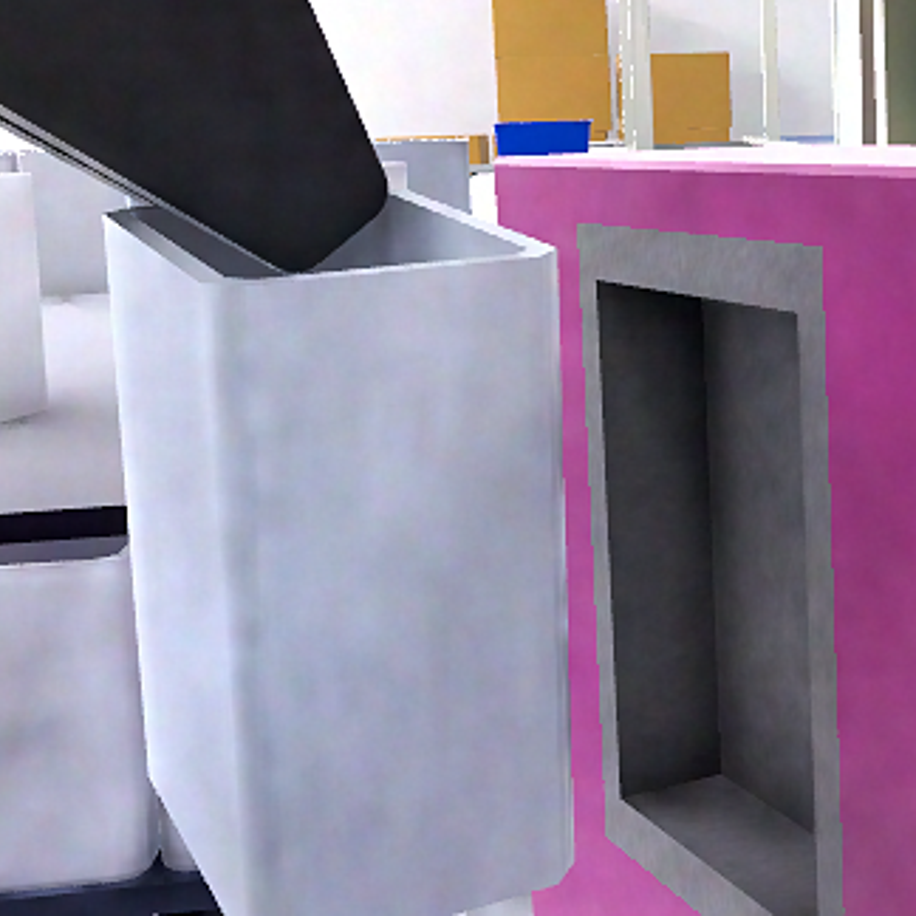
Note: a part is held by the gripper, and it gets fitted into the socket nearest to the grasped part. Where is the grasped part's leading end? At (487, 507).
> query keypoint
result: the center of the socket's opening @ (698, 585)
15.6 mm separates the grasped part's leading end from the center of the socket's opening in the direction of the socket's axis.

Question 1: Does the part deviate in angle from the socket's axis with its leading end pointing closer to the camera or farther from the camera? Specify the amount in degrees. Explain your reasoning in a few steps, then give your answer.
Leading end at (487, 507)
20 mm back along its center line: (232, 552)
If it were straight, that would be at (230, 545)
The difference has a component of 0.9 px closer to the camera
At about 2.76 px/mm, that's 0.9 / 2.76 = 0.3 mm
Its rear end leans asin(0.3 / 20) = 1° that way, so its leading end points farther from the camera
Answer: Farther, 1°
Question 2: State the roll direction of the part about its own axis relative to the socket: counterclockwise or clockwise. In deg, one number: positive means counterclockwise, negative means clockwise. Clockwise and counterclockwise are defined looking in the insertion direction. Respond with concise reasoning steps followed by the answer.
Across its leading end, its midline runs from (476, 216) to (497, 779)
Matched to the socket, that would run from (464, 213) to (509, 790)
So it's rolled about 6° clockwise
Answer: -6
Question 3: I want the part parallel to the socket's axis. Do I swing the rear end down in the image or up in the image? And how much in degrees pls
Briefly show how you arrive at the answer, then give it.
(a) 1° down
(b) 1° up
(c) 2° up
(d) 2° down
Leading end at (487, 507)
20 mm back along its center line: (232, 552)
If it were straight, that would be at (230, 545)
The difference has a component of 7.7 px down in the image
At about 13.41 px/mm, that's 7.7 / 13.41 = 0.6 mm
Its rear end leans asin(0.6 / 20) = 2° that way, so its leading end points up in the image
Answer: c
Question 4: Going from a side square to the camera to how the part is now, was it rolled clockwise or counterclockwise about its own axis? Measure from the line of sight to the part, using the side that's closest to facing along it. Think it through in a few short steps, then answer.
Across its leading end, its midline runs from (476, 216) to (497, 779)
Square to the camera, that would run from (441, 219) to (533, 803)
So it's rolled about 19° clockwise
Answer: Clockwise
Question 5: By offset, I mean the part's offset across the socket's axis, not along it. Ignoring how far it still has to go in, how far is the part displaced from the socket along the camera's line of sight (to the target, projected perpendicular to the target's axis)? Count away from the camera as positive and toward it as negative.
+3.8 mm
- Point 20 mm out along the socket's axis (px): (463, 627)
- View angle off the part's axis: 71°
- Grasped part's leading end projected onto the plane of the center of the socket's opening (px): (663, 482)
